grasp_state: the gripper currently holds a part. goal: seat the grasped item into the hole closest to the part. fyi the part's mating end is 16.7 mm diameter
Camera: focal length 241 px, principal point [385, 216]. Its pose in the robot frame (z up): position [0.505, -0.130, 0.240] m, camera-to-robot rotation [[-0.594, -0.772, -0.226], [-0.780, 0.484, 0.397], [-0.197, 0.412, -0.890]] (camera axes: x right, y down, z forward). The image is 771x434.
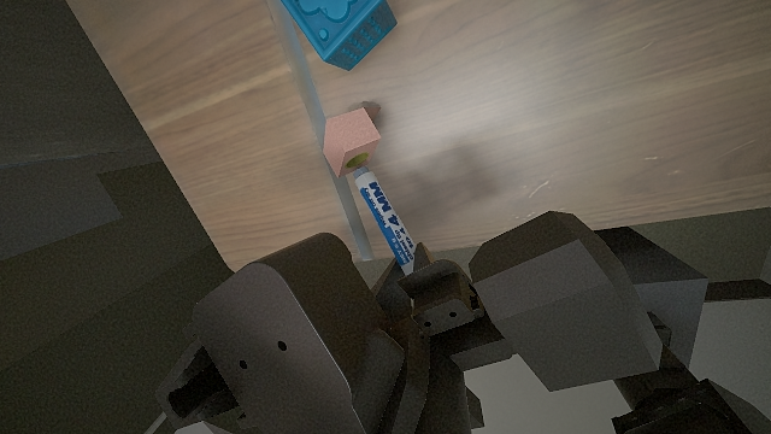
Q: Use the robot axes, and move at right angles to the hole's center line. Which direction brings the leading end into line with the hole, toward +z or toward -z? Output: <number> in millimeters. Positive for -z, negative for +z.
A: -9.4

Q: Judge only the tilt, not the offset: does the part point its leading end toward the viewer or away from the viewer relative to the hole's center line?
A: Away

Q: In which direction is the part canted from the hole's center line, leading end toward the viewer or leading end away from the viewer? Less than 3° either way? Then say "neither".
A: Away

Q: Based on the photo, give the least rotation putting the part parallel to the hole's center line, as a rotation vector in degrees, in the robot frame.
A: [0, -5, -1]

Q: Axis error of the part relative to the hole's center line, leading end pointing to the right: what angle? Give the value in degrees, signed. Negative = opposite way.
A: 1

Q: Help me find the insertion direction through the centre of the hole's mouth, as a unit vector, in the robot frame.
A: [0.95, 0.00, -0.32]

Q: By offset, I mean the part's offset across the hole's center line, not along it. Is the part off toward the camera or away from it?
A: away

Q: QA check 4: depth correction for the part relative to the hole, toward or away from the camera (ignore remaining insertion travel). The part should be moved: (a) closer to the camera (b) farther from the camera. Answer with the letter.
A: a

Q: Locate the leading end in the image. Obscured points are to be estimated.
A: [358, 167]

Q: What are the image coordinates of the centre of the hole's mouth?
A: [356, 160]

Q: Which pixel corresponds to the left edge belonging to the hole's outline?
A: [346, 166]

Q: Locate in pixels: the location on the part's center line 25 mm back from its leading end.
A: [373, 193]

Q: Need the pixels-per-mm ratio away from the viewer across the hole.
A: 0.4

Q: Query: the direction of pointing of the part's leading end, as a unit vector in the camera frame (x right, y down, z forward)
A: [-0.49, -0.86, 0.15]

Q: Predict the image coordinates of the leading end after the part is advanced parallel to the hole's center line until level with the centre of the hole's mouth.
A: [357, 165]
